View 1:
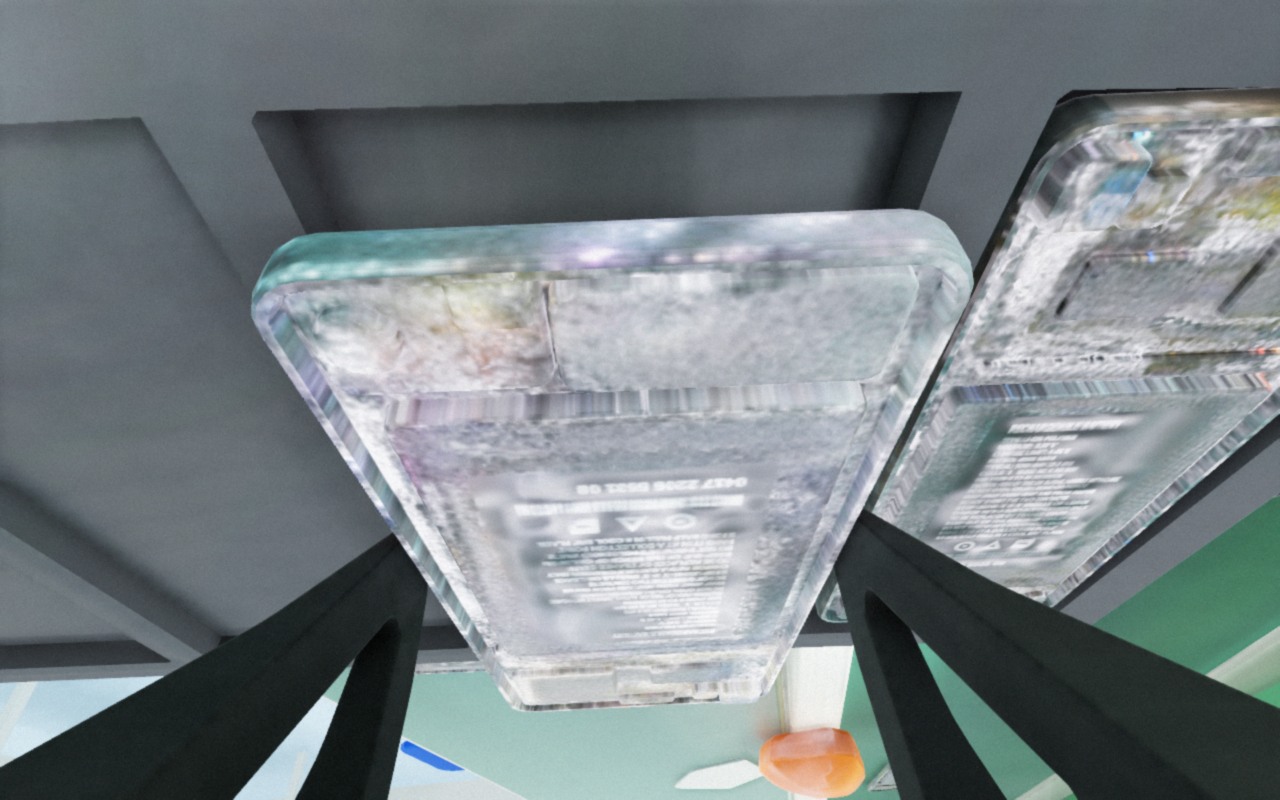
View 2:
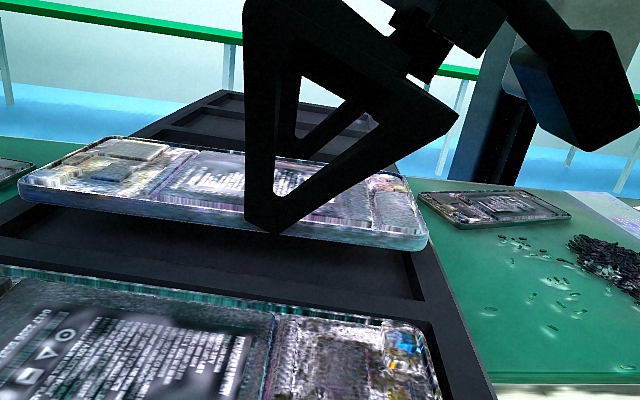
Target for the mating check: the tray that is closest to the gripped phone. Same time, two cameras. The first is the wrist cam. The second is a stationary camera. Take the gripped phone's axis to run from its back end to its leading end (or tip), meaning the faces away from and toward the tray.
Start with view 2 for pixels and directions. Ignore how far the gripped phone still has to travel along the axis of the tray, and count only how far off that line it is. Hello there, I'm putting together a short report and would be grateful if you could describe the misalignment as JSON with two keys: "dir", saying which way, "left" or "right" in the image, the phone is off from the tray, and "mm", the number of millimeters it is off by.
{"dir": "right", "mm": 3.4}
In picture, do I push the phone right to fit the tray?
No
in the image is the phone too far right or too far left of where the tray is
too far right
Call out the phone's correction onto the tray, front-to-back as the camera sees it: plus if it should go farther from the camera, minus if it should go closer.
+1.4 mm
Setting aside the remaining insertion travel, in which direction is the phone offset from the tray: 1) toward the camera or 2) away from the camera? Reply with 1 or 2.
1
